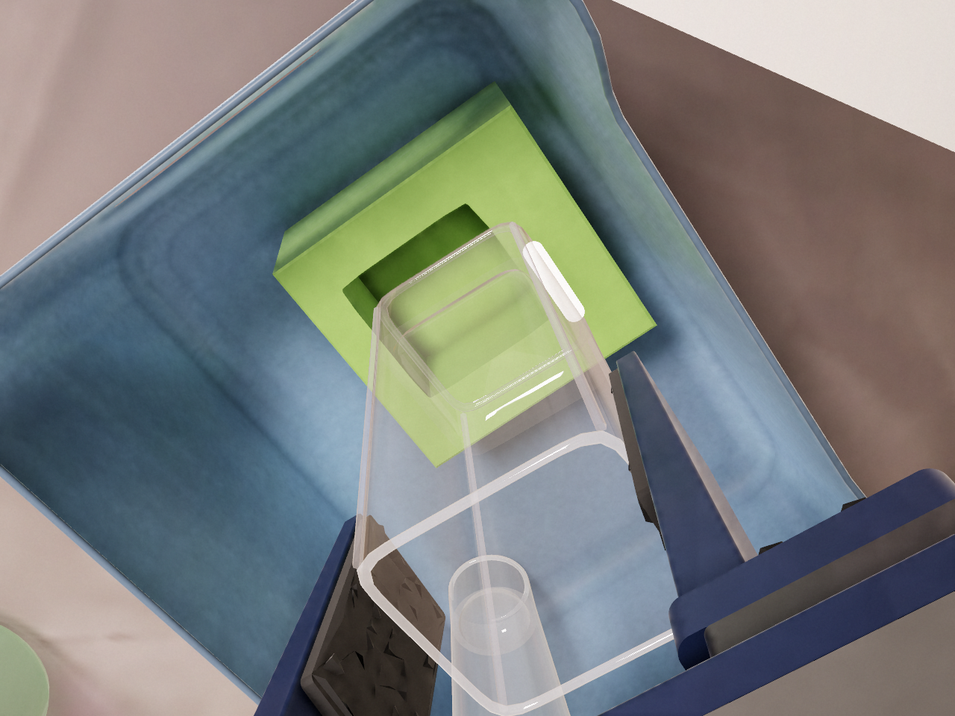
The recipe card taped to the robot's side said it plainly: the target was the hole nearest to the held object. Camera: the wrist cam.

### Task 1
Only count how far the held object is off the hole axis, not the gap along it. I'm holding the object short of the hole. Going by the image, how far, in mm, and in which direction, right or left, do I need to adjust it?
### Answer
9 mm, left

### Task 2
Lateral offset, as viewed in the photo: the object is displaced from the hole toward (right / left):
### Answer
Right

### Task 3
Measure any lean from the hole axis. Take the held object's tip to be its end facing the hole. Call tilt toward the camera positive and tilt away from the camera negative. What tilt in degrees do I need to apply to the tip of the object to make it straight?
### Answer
-7°

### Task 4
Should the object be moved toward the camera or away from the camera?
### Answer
away from the camera

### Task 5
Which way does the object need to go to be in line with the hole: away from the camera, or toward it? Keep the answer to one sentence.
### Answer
It needs to go away from the camera.
